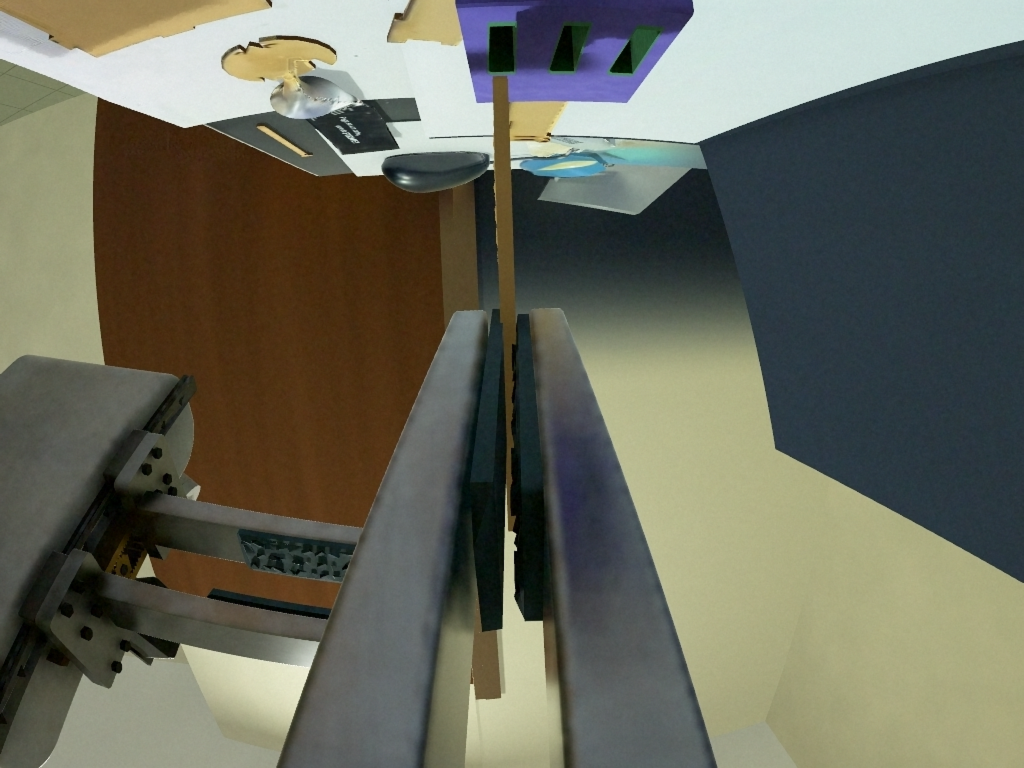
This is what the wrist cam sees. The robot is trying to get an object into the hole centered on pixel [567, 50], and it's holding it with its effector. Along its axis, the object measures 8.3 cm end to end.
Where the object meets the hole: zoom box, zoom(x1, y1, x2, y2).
zoom(170, 0, 790, 620)
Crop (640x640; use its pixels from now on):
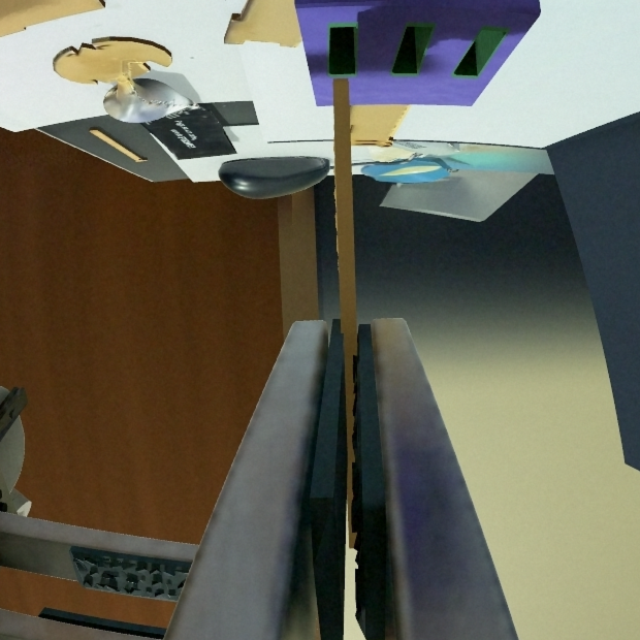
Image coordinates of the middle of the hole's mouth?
(410,52)
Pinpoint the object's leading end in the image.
(340,87)
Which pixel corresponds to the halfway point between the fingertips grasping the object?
(350,372)
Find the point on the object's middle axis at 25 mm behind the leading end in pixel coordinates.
(344,223)
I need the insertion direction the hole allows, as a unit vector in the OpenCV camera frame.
[-0.03, -0.98, -0.22]
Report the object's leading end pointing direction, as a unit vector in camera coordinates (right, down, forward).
[-0.03, -0.97, -0.22]
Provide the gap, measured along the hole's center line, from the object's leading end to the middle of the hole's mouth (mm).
8.8 mm
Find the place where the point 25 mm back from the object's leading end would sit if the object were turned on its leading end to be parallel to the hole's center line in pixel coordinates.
(344,223)
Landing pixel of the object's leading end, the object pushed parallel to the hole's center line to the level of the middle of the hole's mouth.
(339,44)
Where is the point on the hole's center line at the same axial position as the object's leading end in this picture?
(412,94)
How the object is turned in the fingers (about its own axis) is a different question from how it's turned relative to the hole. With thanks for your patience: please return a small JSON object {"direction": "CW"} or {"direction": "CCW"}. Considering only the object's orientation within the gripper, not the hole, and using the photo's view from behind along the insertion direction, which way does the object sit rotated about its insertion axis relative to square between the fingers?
{"direction": "CW"}
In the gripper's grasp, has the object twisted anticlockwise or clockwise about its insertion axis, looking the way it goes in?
Clockwise
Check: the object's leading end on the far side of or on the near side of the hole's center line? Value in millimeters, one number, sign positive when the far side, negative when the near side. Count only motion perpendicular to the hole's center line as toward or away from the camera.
-4.8
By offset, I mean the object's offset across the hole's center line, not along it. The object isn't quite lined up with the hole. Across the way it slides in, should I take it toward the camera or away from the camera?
away
